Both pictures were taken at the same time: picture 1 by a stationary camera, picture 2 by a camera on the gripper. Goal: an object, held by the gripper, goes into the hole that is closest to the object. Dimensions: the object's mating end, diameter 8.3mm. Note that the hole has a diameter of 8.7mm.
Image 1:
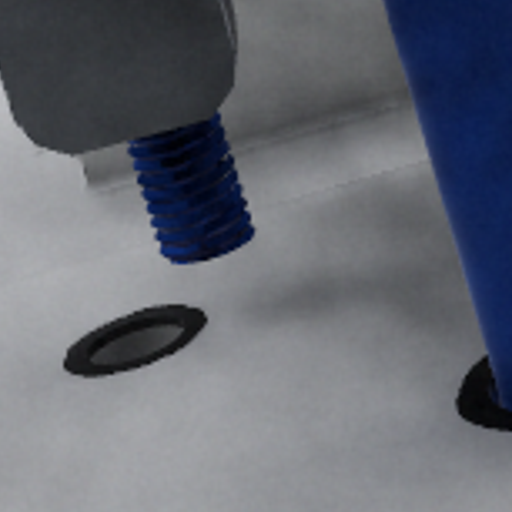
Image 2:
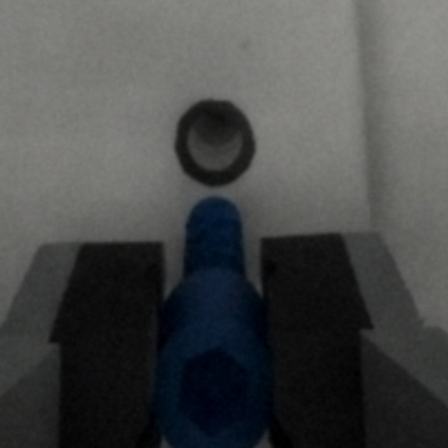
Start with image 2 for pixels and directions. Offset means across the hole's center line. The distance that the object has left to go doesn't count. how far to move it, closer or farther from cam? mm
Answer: closer, 8 mm
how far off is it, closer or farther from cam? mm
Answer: farther, 8 mm
